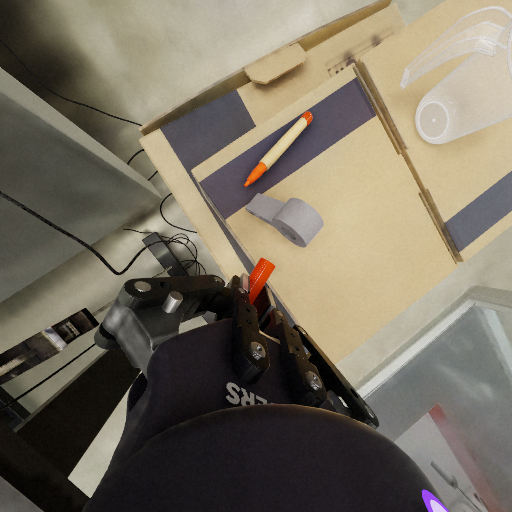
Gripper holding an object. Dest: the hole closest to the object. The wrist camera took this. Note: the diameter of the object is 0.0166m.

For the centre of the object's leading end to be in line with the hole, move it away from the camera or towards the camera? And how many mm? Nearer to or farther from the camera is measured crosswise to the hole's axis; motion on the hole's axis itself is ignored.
Unclear from this view: probably between 7.0 mm towards and 9.0 mm away. I'd look again from closer, or from another side.
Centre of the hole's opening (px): (288, 233)
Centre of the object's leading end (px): (268, 261)
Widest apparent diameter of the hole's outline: 19 px
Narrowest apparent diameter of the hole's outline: 5 px
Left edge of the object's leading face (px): (260, 257)
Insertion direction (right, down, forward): [0.65, -0.76, 0.04]
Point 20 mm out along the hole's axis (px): (274, 249)
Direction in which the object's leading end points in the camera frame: [0.53, -0.84, 0.09]
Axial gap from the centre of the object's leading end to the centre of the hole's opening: 32.8 mm
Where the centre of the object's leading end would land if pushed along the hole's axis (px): (290, 235)
